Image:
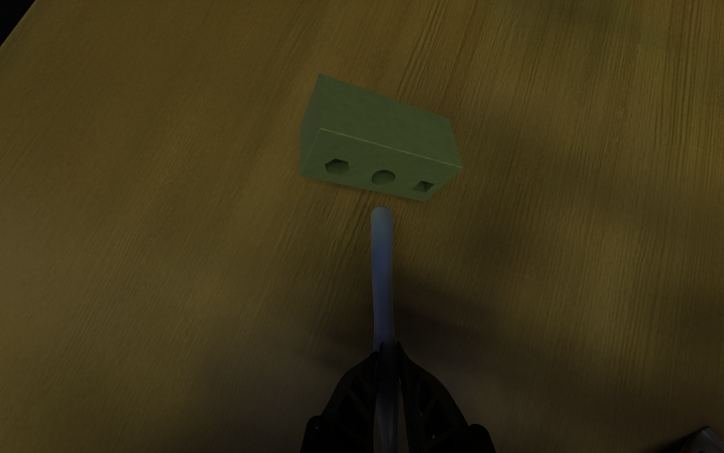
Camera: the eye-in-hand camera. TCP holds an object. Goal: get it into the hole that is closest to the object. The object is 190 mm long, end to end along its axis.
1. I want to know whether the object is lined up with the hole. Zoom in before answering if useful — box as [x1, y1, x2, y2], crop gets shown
[280, 130, 420, 270]
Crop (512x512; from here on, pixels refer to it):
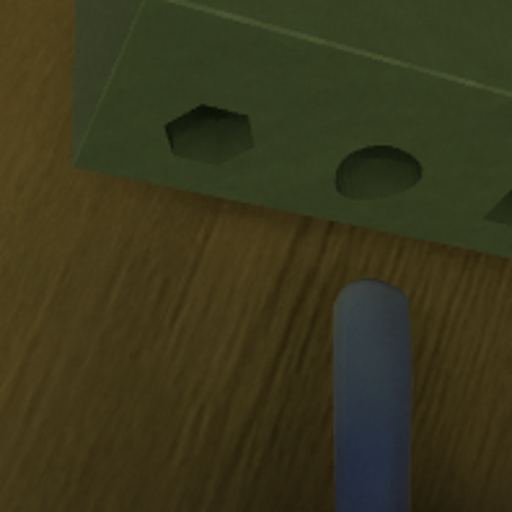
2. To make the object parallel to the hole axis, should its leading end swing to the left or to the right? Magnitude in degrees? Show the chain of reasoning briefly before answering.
Leading end at (369, 290)
30 mm back along its center line: (372, 436)
If it were straight, that would be at (386, 434)
The difference has a component of 14.1 px to the left
At about 5.59 px/mm, that's 14.1 / 5.59 = 2.5 mm
Its rear end leans asin(2.5 / 30) = 5° that way, so its leading end points to the right
So: left, 5°
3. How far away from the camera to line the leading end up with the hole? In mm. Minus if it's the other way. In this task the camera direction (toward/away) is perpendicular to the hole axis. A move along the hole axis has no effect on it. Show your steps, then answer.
Leading end at (369, 290), hole at (376, 174)
Gap along the axis ≈ 19.5 mm
Pushed straight in, it lands at (359, 206)
Its miss has a component of 29.5 px further from the camera
Scale that way ≈ 3.02 px/mm
Offset = 29.5 / 3.02 = 9.8 mm
So: -9.8
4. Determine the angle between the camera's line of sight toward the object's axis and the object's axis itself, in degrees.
60°
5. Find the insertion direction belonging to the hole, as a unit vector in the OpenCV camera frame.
[-0.07, -0.88, 0.47]
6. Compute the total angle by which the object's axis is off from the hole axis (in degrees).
5°
